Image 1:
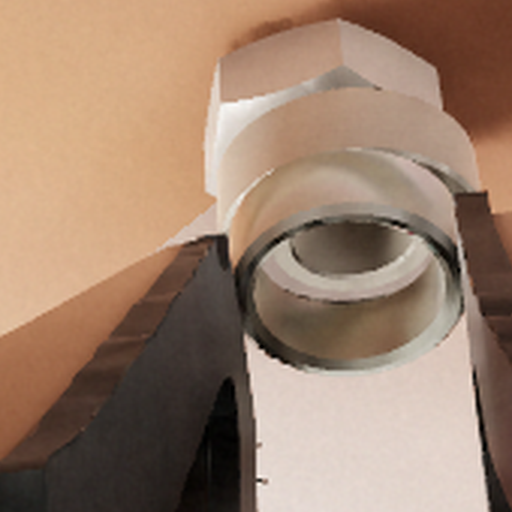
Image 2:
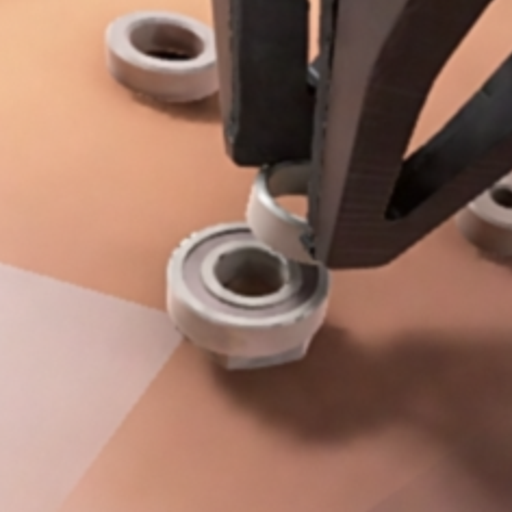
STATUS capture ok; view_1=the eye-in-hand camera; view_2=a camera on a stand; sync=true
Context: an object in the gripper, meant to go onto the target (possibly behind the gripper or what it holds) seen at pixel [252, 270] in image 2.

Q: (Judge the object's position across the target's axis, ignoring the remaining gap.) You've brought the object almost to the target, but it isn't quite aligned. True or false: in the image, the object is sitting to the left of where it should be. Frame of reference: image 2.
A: False
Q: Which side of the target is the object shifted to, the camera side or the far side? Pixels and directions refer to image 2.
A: The far side, 4.5 mm.
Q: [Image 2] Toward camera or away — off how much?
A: 4.5 mm away from the camera.
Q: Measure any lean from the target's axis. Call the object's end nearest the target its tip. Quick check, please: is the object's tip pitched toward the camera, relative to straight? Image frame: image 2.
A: Yes
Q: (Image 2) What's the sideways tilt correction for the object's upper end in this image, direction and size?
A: Left, 7°
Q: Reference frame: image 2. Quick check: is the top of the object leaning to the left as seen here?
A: No.
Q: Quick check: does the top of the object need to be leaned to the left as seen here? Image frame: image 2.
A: Yes.
